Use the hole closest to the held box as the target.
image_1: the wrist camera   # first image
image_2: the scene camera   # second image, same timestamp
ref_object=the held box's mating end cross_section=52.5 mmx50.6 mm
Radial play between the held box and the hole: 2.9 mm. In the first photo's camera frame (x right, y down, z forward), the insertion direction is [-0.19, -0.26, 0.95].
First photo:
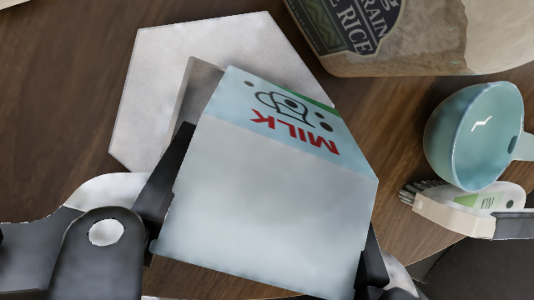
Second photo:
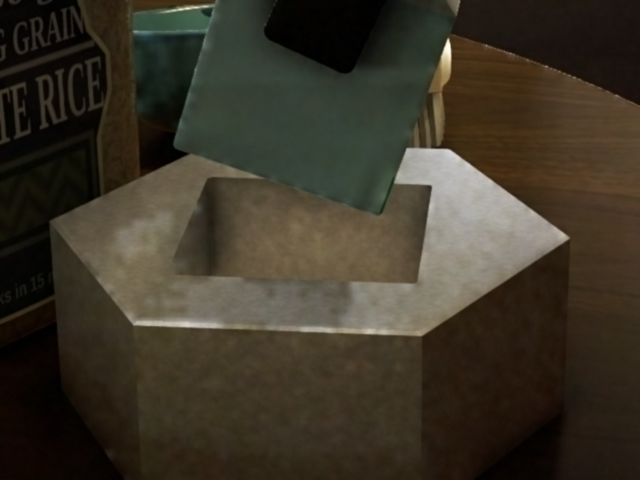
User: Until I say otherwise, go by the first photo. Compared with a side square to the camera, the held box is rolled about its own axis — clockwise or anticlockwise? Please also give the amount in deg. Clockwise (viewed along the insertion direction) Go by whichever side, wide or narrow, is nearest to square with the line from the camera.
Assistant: 20° clockwise
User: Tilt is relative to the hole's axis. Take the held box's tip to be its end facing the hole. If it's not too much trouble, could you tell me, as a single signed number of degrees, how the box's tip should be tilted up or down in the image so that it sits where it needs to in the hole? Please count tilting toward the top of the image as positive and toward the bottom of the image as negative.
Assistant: -16°
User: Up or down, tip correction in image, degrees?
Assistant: Down 16°
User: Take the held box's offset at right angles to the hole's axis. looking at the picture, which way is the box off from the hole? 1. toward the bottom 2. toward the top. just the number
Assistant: 1
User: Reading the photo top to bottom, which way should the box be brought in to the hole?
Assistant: Toward the top
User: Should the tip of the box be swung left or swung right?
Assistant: It should be swung left.
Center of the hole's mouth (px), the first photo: (228, 127)
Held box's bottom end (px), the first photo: (263, 134)
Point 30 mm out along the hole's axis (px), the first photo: (231, 139)
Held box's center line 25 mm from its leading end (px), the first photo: (262, 162)
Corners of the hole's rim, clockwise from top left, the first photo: (189, 54), (295, 95), (261, 187), (158, 160)
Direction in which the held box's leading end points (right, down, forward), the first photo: [0.01, -0.51, 0.86]
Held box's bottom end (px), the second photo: (292, 135)
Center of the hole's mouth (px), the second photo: (306, 227)
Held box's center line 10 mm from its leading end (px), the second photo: (304, 99)
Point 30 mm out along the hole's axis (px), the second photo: (304, 107)
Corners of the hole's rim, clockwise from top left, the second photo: (207, 176), (433, 183), (417, 283), (165, 275)
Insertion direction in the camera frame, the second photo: [0.01, 0.91, 0.41]
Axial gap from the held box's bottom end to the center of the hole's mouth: 17 mm
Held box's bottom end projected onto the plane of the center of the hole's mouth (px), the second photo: (293, 201)
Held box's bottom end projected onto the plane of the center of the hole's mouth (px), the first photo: (258, 127)
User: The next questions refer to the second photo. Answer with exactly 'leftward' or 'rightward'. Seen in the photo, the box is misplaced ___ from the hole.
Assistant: leftward
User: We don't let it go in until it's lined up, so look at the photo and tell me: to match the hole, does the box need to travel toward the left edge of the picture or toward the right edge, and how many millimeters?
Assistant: Toward the right edge, 3 mm
